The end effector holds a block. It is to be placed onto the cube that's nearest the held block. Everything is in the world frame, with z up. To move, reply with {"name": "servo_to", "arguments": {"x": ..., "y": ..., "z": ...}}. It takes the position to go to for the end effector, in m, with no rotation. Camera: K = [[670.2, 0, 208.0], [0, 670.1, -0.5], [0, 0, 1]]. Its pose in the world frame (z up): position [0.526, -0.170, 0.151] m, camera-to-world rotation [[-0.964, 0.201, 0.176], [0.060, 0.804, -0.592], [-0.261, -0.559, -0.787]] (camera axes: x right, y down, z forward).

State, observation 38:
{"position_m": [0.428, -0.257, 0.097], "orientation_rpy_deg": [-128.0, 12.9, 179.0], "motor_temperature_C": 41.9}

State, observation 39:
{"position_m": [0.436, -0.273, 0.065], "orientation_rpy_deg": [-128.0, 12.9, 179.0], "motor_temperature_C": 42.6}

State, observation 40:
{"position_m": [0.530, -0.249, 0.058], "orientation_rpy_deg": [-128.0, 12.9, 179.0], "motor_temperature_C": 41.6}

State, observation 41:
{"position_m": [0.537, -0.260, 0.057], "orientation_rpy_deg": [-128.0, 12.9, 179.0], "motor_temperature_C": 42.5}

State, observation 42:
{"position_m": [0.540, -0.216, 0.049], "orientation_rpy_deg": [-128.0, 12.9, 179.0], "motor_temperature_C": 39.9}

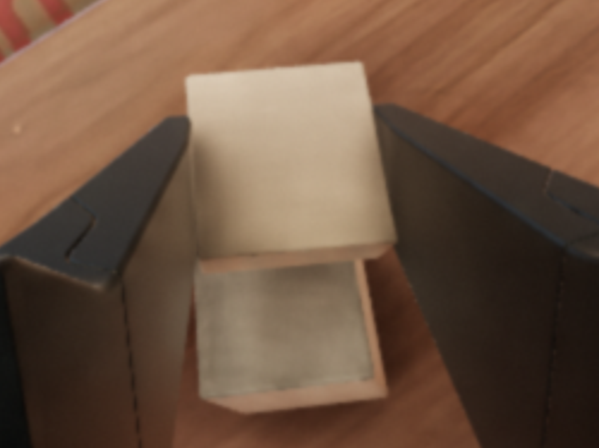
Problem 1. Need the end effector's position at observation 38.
[0.428, -0.257, 0.097]

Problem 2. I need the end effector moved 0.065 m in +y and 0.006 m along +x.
{"name": "servo_to", "arguments": {"x": 0.546, "y": -0.151, "z": 0.049}}
